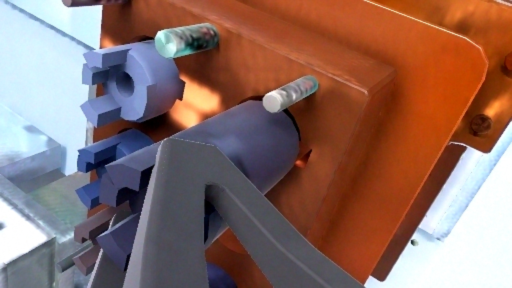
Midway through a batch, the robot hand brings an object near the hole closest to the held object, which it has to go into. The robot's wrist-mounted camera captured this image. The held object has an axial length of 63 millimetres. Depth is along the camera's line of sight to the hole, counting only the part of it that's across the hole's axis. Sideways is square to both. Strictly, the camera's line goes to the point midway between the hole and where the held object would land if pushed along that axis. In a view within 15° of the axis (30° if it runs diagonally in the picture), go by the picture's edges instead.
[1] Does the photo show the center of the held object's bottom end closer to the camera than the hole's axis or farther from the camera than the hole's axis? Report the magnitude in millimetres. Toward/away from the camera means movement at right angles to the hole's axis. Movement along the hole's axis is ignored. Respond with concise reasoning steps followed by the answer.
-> Leading end at (261, 141), hole at (268, 136)
Gap along the axis ≈ 5.6 mm
Pushed straight in, it lands at (269, 135)
Its miss has a component of 1.7 px closer to the camera
Scale that way ≈ 2.31 px/mm
Offset = 1.7 / 2.31 = 0.7 mm
Answer: 0.7 mm closer
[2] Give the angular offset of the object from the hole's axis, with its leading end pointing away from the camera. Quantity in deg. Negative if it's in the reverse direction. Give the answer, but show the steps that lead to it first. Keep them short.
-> If it were straight, the object would be seen about 36° from end-on
It's seen about 33° from end-on
Its back end leans 36 - 33 = 3° closer to the camera, so its leading end points farther from the camera
Answer: 3
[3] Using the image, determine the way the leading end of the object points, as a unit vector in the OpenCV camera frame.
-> [0.46, -0.31, 0.83]
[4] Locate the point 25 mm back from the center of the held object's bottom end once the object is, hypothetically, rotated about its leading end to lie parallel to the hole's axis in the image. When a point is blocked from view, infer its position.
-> (220, 168)
